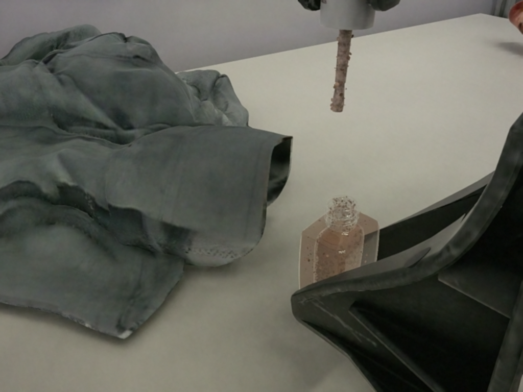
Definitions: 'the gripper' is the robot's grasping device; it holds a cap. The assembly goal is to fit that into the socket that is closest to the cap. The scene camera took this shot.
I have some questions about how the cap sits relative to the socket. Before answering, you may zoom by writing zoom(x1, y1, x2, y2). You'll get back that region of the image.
zoom(140, 0, 440, 300)
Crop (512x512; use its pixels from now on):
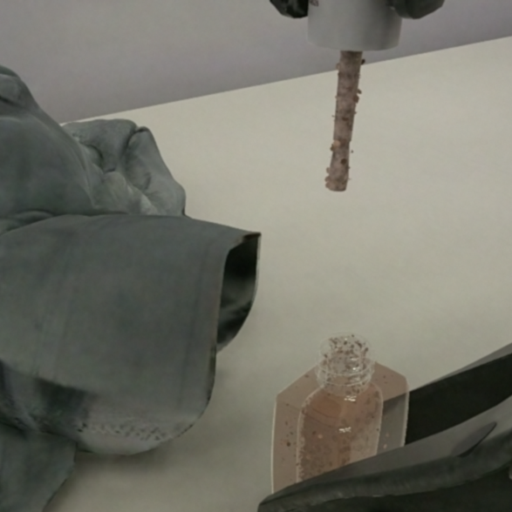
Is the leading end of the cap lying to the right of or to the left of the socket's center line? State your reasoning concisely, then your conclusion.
Lower end at [335, 191], socket at [346, 344]
Gap along the axis ≈ 34.6 mm
Pushed straight in, it lands at [326, 354]
Its miss has a component of 18.9 px to the left
Scale that way ≈ 5.06 px/mm
Offset = 18.9 / 5.06 = 3.7 mm
Answer: left
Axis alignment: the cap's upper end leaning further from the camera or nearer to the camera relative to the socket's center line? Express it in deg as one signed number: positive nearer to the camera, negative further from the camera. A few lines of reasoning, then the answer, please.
If it were straight, the cap would be seen about 67° from end-on
It's seen about 70° from end-on
Its upper end leans 70 - 67 = 3° further from the camera, so its lower end points nearer to the camera
Answer: -3
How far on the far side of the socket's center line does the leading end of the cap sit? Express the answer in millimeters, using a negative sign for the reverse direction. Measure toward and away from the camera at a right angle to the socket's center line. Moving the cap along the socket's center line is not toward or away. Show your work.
Lower end at [335, 191], socket at [346, 344]
Gap along the axis ≈ 34.6 mm
Pushed straight in, it lands at [326, 354]
Its miss has a component of 11.0 px nearer to the camera
Scale that way ≈ 2.77 px/mm
Offset = 11.0 / 2.77 = 4.0 mm
Answer: -4.0
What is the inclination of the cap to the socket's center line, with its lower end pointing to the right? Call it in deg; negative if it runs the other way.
-3
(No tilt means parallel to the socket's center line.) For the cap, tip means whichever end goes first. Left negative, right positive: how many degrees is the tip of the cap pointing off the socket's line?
-3°
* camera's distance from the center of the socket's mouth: 16.4 cm
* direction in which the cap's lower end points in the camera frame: [-0.02, 0.86, 0.51]
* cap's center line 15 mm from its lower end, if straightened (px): [339, 106]
